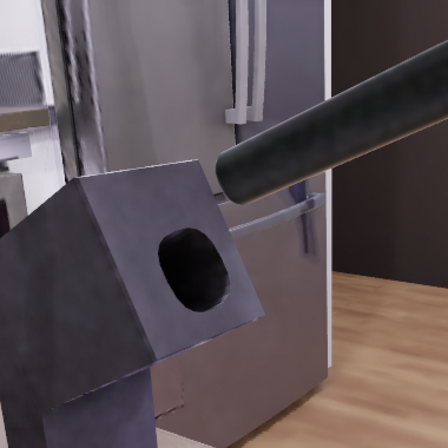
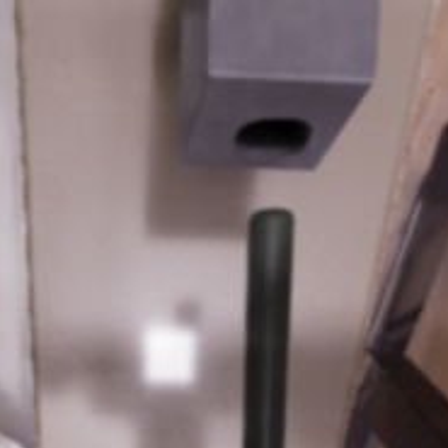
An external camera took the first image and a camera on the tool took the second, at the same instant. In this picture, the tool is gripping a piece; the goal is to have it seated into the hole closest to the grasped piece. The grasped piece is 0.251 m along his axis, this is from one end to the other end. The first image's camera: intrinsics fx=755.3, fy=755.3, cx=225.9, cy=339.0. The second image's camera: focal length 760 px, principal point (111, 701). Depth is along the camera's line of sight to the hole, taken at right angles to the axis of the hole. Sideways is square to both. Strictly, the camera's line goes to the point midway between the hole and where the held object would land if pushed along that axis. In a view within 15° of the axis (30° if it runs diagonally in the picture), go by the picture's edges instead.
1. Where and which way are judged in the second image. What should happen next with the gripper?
Tilt the piece's back end 7 deg closer to the camera, pivoting on its leading end. Shift the piece 8.3 mm farther from the camera. Then guide it straight in.
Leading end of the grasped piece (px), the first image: (230, 180)
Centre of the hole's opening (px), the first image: (195, 269)
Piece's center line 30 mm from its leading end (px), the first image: (427, 89)
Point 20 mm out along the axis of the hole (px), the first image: (290, 216)
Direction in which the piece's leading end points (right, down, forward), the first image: [-0.73, 0.20, 0.66]
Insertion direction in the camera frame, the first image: [-0.67, 0.29, 0.69]
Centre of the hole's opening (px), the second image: (271, 139)
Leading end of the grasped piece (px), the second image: (270, 212)
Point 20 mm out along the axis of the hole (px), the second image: (267, 265)
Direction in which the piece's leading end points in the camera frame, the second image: [-0.03, -0.95, -0.31]
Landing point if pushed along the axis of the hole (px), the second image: (274, 112)
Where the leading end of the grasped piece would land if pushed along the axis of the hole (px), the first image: (166, 222)

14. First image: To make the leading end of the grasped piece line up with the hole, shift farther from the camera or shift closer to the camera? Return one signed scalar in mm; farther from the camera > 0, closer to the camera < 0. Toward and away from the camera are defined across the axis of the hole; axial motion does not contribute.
0.2
